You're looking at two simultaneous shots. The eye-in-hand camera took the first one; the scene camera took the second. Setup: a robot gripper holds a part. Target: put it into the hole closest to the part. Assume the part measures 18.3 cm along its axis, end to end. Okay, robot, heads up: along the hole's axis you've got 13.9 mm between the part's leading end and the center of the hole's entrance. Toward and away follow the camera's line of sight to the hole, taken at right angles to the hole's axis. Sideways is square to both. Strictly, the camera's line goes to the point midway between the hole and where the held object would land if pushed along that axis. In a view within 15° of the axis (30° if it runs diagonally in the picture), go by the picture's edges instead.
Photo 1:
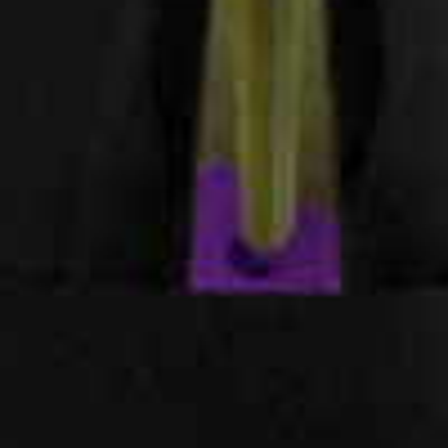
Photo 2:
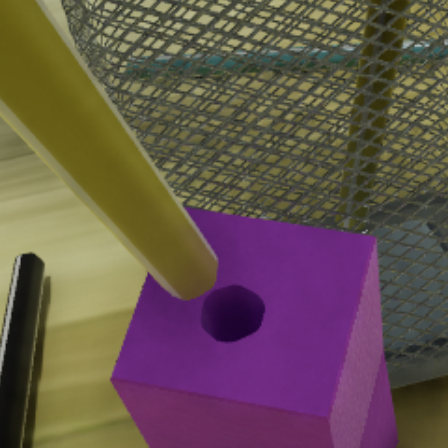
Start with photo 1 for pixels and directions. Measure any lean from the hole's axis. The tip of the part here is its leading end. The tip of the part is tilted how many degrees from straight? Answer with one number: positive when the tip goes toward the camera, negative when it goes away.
+11°

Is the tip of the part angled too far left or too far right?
Too far left

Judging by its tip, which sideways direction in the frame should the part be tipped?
Right
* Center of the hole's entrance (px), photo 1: (254, 254)
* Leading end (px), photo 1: (267, 231)
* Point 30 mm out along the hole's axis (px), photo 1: (229, 209)
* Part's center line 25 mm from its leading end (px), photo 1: (267, 151)
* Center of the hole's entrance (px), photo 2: (232, 313)
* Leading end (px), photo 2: (188, 269)
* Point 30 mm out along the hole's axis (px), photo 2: (189, 177)
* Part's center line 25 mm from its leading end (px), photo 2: (132, 200)
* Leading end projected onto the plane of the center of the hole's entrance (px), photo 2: (208, 324)
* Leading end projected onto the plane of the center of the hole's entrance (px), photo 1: (276, 251)

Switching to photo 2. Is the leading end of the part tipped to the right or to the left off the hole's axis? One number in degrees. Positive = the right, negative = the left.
6

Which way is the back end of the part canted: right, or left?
It's canted left.
